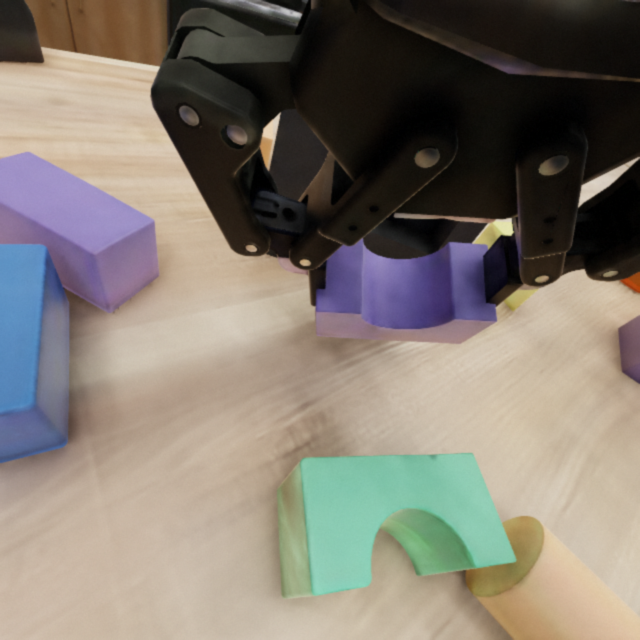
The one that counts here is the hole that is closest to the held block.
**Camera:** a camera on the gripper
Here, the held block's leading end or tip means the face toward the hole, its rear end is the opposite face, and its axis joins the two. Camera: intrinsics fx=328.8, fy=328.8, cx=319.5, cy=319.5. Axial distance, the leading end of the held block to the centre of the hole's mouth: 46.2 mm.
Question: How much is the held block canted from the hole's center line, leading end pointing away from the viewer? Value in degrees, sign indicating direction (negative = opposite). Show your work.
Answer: Leading end at [394, 259]
30 mm back along its center line: [394, 316]
If it were straight, that would be at [394, 300]
The difference has a component of 19.9 px away from the viewer
At about 1.55 px/mm, that's 19.9 / 1.55 = 12.8 mm
Its rear end leans asin(12.8 / 30) = 25° that way, so its leading end points toward the viewer
Answer: -25
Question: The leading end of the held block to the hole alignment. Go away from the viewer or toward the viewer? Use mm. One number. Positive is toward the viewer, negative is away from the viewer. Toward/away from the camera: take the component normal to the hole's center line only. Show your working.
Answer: Leading end at [394, 259], hole at [394, 207]
Gap along the axis ≈ 46.2 mm
Pushed straight in, it lands at [394, 213]
Its miss has a component of 5.7 px away from the viewer
Scale that way ≈ 1.55 px/mm
Offset = 5.7 / 1.55 = 3.7 mm
Answer: 3.7
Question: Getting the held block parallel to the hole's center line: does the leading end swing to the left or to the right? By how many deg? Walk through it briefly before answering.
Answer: Leading end at [394, 259]
30 mm back along its center line: [394, 316]
If it were straight, that would be at [394, 300]
The difference has a component of 0.1 px to the right
At about 2.23 px/mm, that's 0.1 / 2.23 = 0.0 mm
Its rear end leans asin(0.0 / 30) = 0° that way
Answer: 0°
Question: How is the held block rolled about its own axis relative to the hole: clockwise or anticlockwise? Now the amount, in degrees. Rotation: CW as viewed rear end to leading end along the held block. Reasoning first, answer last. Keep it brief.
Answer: Across its leading end, its midline runs from [319, 255] to [470, 264]
Matched to the hole, that would run from [321, 245] to [459, 272]
So it's rolled about 15° anticlockwise
Answer: anticlockwise, 15°
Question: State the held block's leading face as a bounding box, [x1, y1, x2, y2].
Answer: [318, 233, 489, 280]
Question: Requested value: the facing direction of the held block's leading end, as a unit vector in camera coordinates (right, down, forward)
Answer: [0.07, -0.95, 0.31]
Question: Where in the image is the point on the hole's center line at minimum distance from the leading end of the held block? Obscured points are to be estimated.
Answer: [394, 253]
